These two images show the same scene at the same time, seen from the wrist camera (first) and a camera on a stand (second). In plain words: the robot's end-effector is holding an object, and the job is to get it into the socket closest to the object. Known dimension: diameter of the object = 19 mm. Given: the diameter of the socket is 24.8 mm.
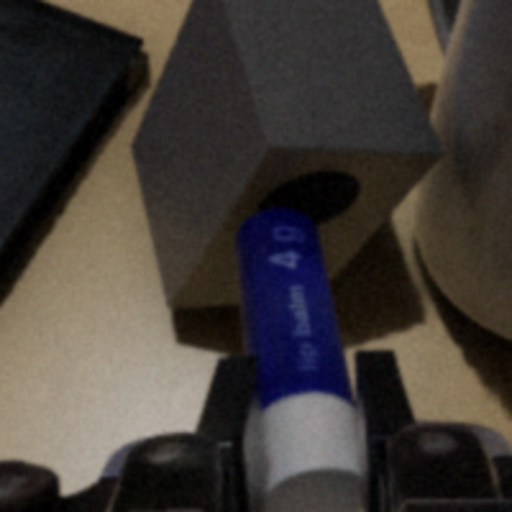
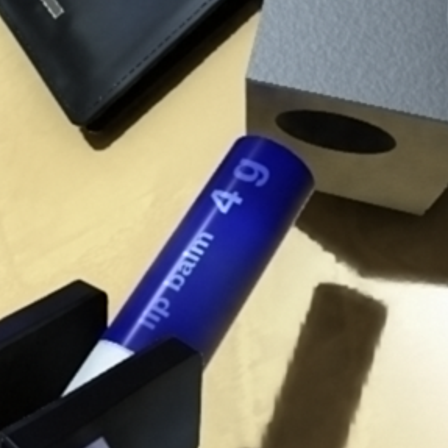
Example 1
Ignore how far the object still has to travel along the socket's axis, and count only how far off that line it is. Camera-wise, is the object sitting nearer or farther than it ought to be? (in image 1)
nearer
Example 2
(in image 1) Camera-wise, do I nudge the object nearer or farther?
farther
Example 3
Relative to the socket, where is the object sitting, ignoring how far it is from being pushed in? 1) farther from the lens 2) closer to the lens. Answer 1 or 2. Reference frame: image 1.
2
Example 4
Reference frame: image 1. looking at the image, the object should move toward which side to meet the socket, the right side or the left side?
the right side
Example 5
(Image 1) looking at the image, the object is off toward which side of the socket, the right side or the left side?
the left side
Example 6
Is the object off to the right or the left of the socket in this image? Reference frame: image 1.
The left
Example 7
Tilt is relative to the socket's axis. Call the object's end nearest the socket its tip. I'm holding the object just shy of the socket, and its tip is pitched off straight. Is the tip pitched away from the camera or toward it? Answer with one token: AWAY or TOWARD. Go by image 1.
AWAY
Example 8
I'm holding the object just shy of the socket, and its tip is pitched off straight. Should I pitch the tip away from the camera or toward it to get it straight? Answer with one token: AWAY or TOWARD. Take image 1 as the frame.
TOWARD
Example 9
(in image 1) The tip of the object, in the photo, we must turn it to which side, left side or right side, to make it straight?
left
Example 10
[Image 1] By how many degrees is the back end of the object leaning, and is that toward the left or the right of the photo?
4°, toward the left.
